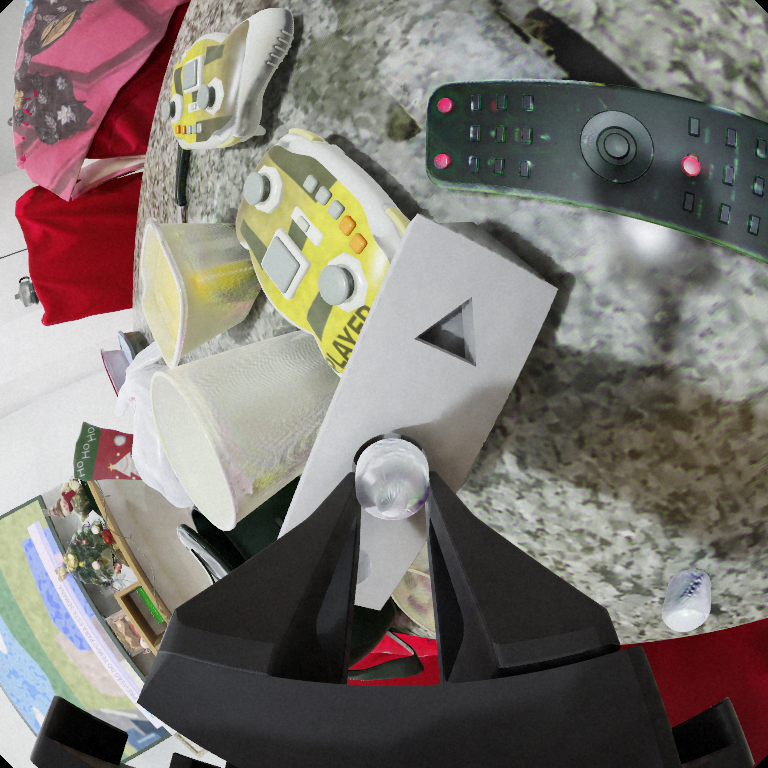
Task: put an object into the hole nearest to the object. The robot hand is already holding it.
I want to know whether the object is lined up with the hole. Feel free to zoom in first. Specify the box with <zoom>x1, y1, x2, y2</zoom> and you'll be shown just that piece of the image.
<zoom>310, 340, 480, 510</zoom>
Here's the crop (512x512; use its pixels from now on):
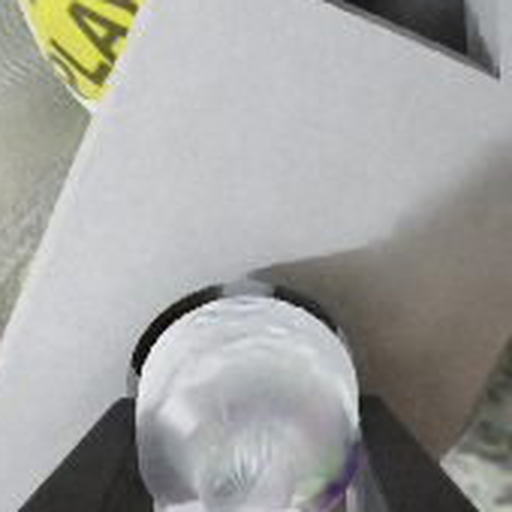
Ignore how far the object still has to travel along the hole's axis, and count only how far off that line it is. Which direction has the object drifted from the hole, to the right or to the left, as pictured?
It has drifted to the right.
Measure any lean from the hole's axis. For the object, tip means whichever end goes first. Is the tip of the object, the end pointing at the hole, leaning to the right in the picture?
Yes
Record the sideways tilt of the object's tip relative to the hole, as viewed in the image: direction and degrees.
Right, 6°
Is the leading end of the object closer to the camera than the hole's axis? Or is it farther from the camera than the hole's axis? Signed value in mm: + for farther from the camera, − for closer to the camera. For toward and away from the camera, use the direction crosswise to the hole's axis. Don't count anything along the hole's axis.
-2.7
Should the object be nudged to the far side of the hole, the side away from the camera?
Yes
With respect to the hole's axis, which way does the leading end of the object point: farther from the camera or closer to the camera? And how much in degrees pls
farther, 1°
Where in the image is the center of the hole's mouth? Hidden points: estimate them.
(241, 386)
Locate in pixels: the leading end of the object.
(248, 390)
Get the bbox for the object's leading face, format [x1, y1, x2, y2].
[141, 292, 355, 479]
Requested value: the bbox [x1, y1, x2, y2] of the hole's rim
[126, 281, 354, 481]
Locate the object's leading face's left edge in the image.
(142, 403)
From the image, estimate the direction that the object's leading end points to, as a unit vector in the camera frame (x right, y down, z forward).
[0.03, -0.26, 0.96]
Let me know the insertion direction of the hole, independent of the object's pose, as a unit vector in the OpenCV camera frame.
[-0.07, -0.27, 0.96]
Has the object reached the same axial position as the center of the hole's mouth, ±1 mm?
no
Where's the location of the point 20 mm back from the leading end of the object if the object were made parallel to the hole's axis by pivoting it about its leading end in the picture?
(268, 495)
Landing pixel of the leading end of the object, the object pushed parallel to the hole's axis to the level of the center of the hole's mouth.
(243, 364)
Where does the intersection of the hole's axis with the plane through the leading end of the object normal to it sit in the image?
(246, 412)
